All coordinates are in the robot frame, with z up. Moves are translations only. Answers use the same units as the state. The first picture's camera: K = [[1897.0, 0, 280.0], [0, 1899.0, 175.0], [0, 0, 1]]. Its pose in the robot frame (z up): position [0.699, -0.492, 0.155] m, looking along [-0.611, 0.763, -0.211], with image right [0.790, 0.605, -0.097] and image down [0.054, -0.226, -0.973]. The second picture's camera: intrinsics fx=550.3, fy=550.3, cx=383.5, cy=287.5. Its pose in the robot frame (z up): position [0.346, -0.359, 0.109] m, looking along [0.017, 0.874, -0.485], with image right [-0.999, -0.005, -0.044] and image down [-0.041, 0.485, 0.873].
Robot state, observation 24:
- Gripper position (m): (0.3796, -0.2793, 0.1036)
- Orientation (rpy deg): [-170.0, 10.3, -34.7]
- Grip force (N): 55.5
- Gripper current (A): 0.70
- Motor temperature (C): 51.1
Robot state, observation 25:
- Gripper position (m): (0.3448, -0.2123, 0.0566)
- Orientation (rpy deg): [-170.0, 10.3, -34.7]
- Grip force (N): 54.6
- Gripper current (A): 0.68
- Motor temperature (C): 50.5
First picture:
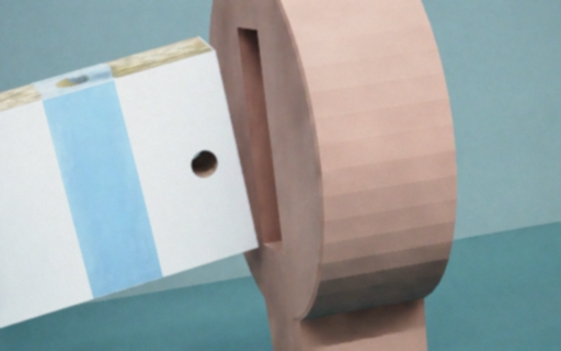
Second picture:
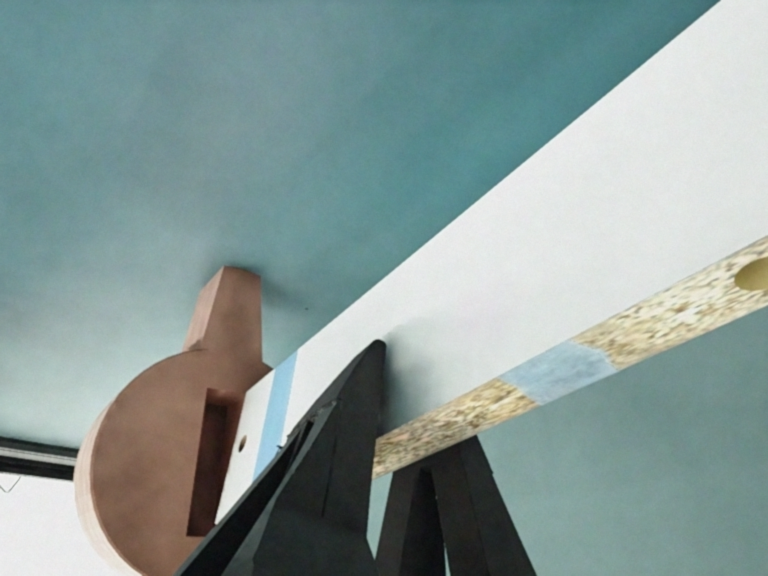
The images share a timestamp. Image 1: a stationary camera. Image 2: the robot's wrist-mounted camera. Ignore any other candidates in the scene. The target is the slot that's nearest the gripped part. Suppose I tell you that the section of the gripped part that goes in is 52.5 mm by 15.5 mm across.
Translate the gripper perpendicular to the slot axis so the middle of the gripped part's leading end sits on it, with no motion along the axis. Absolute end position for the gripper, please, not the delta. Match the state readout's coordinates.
(0.3531, -0.2181, 0.0580)
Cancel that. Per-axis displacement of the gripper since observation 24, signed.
(-0.0348, 0.0670, -0.0470)
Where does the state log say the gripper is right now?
(0.3448, -0.2123, 0.0566)
